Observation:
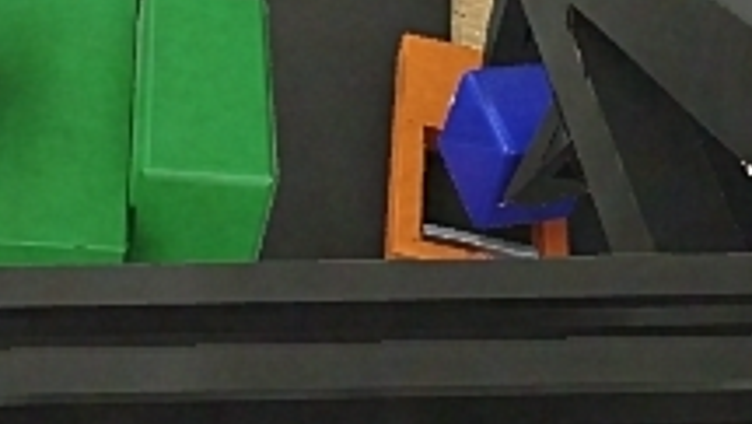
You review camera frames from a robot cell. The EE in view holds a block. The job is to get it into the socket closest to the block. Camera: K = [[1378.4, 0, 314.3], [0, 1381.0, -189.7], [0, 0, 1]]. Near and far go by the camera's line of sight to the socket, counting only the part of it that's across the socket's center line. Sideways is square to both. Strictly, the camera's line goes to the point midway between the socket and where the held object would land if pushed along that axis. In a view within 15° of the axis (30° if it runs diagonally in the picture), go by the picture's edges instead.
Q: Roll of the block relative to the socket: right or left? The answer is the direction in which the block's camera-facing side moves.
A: Right
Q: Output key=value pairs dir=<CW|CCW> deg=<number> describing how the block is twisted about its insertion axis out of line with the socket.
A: dir=CCW deg=22
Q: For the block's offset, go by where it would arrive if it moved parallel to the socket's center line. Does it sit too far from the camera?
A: Yes.
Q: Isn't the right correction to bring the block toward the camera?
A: Yes
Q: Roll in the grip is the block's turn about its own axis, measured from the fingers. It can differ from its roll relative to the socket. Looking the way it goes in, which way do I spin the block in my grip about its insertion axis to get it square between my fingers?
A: Clockwise
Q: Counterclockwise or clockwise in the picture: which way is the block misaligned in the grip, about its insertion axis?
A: counterclockwise
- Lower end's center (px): (500, 182)
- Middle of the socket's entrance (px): (482, 192)
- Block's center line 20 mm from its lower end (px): (516, 144)
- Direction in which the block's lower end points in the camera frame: [-0.21, 0.81, 0.55]
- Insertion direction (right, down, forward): [-0.19, 0.81, 0.55]
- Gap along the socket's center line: 0.005 m
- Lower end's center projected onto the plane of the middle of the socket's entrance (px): (497, 192)
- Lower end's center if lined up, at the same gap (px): (485, 182)
